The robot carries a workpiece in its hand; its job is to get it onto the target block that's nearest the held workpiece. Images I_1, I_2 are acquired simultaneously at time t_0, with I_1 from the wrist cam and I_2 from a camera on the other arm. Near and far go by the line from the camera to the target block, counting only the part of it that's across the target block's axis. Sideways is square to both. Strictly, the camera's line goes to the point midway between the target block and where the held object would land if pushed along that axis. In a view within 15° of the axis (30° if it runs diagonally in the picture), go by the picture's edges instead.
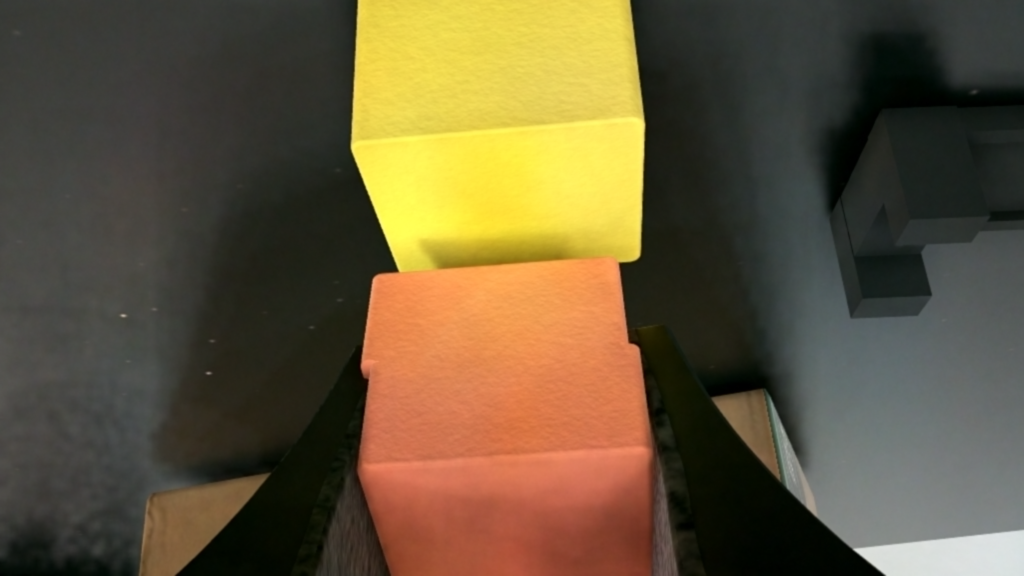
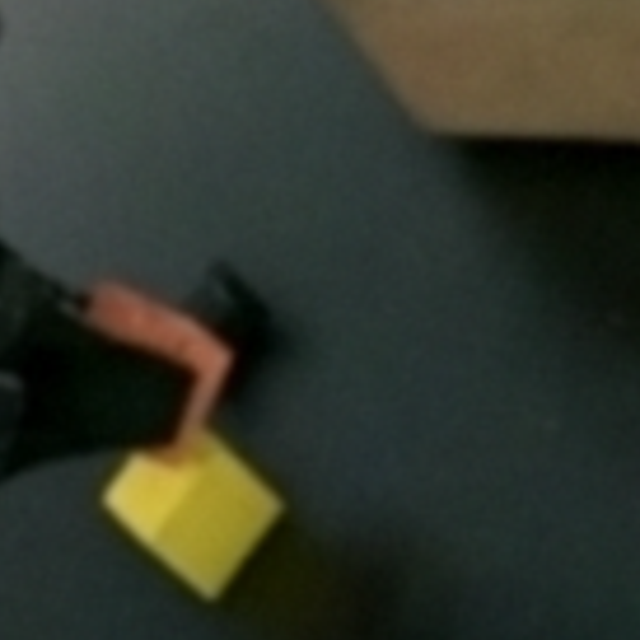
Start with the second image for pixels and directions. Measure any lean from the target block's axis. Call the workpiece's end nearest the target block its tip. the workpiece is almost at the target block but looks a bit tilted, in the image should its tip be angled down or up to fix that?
its tip should be angled down.

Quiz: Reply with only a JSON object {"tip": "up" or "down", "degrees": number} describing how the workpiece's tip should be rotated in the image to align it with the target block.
{"tip": "down", "degrees": 19.1}

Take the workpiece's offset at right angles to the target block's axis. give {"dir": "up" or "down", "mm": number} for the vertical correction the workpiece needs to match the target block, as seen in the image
{"dir": "down", "mm": 20.0}

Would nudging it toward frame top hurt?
Yes

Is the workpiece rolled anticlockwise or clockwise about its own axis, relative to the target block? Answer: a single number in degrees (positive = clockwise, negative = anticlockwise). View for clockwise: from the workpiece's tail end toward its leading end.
+0.2

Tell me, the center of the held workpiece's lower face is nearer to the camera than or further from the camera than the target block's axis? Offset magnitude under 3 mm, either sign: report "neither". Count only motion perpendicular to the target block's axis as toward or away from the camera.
neither
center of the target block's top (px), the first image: (509,209)
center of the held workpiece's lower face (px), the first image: (506,352)
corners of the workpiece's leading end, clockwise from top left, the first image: (371,272), (617,253), (624,422), (413,436)
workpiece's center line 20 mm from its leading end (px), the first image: (507,463)
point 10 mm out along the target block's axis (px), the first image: (511,274)
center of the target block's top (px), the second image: (160,471)
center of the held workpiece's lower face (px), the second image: (184,394)
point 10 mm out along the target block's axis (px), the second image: (139,451)
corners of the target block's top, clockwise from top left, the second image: (175,403), (223,443), (146,544), (102,498)
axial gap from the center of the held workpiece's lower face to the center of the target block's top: 11.7 mm
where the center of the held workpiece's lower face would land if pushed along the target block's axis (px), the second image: (208,418)
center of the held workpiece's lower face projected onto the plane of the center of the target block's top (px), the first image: (504,281)

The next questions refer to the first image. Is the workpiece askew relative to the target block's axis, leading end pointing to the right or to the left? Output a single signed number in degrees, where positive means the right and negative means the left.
+1.4
